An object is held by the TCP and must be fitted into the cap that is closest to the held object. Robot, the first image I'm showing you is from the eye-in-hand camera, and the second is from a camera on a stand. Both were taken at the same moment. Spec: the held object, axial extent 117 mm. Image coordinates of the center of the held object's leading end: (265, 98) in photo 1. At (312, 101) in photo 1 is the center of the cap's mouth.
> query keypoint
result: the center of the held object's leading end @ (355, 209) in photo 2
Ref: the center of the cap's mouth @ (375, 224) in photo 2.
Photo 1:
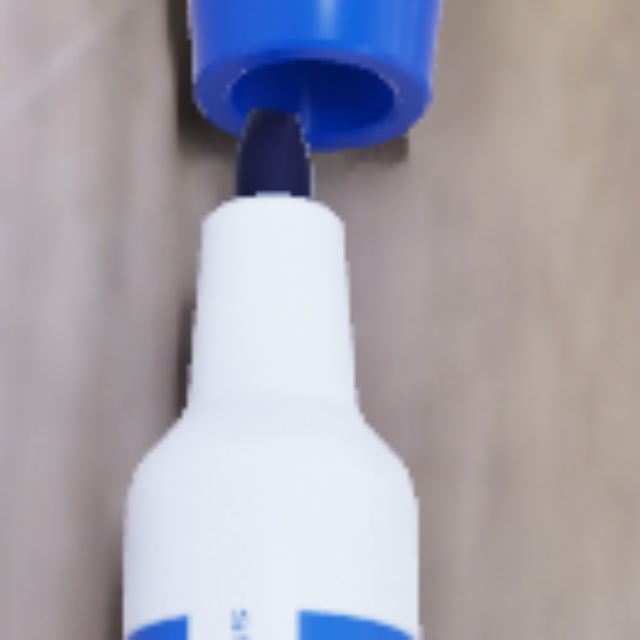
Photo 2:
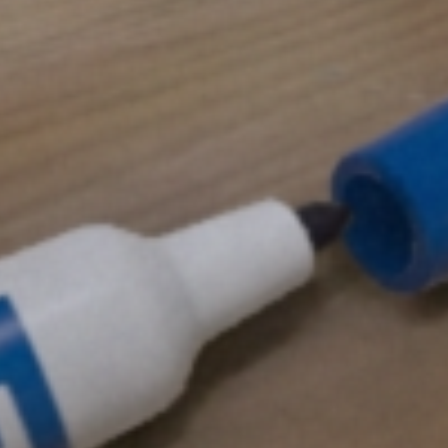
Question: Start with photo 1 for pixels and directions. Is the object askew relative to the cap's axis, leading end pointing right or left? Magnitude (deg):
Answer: left, 1.2 degrees
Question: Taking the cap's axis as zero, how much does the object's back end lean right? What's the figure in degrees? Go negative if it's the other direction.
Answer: 1.2
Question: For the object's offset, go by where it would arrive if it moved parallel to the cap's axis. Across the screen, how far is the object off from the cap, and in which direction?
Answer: 3.0 mm to the left
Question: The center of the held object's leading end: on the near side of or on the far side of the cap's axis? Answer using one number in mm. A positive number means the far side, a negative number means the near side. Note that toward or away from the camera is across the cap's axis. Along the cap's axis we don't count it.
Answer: -0.2
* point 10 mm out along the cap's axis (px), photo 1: (308, 248)
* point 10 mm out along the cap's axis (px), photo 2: (291, 262)
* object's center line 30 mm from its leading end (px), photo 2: (91, 333)
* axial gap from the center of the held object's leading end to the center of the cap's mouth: 0.0 mm
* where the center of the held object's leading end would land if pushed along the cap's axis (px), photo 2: (355, 209)
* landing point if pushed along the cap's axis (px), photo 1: (265, 98)
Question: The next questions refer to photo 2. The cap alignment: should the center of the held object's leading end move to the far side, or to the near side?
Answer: near side
